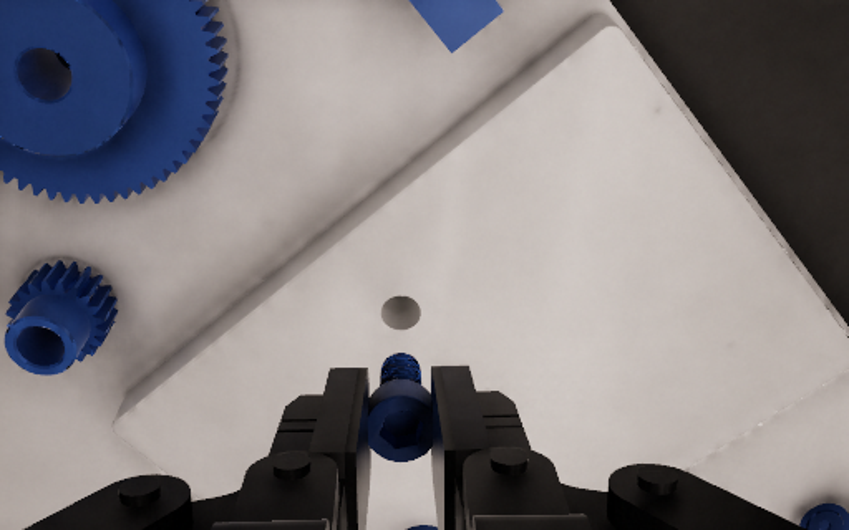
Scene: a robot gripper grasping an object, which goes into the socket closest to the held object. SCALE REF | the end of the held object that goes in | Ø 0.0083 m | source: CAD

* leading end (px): (400, 370)
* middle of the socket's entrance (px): (400, 313)
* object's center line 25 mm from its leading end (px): (399, 422)
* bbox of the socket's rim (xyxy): [381, 296, 420, 330]
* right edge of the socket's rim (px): (420, 313)
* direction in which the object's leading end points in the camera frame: [-0.02, -0.25, 0.97]
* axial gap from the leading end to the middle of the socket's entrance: 23 mm
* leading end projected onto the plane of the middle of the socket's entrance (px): (400, 314)
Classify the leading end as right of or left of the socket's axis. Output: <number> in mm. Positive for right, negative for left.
0
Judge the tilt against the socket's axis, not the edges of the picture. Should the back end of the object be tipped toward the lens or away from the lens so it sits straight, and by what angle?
Away from the lens, 12°
